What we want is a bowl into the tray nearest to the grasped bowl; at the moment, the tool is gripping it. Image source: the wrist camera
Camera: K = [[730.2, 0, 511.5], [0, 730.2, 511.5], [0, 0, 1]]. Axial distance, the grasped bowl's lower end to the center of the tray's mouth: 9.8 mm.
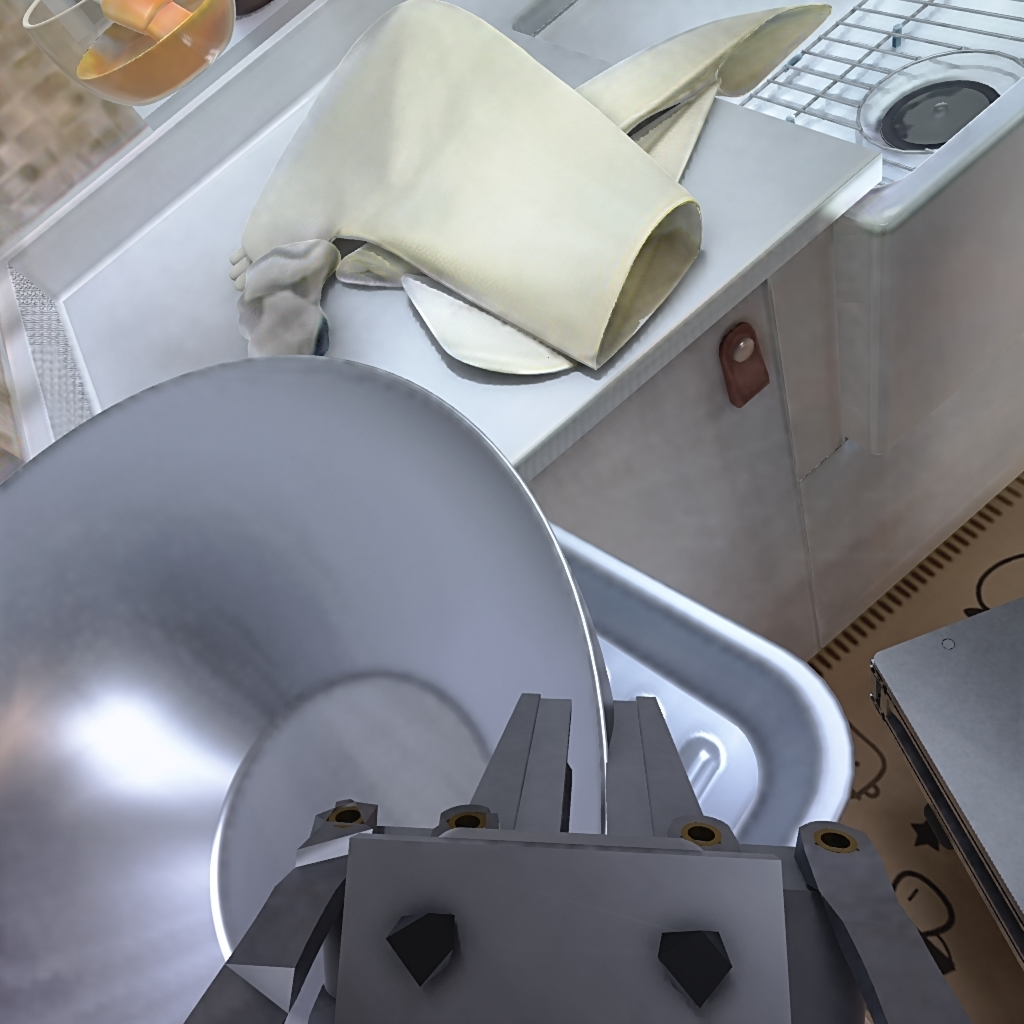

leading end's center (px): [353, 834]
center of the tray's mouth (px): [338, 770]
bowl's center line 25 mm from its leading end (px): [317, 828]
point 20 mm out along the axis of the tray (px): [311, 760]
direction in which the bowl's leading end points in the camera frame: [0.37, 0.44, 0.82]
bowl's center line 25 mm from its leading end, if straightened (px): [317, 824]
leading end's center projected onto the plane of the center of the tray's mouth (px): [366, 837]
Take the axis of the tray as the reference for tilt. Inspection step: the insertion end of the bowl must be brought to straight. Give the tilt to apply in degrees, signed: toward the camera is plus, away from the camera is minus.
2°
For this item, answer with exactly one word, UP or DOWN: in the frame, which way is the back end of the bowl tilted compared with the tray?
DOWN
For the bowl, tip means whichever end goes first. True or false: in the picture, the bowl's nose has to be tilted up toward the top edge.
False
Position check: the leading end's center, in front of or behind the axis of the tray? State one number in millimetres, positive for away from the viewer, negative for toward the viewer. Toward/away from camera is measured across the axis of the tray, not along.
-25.8
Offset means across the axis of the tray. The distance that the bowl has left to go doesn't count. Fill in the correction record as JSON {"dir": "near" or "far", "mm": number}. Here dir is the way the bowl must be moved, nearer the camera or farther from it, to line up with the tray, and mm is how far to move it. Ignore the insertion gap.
{"dir": "far", "mm": 25.8}
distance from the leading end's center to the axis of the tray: 33.8 mm
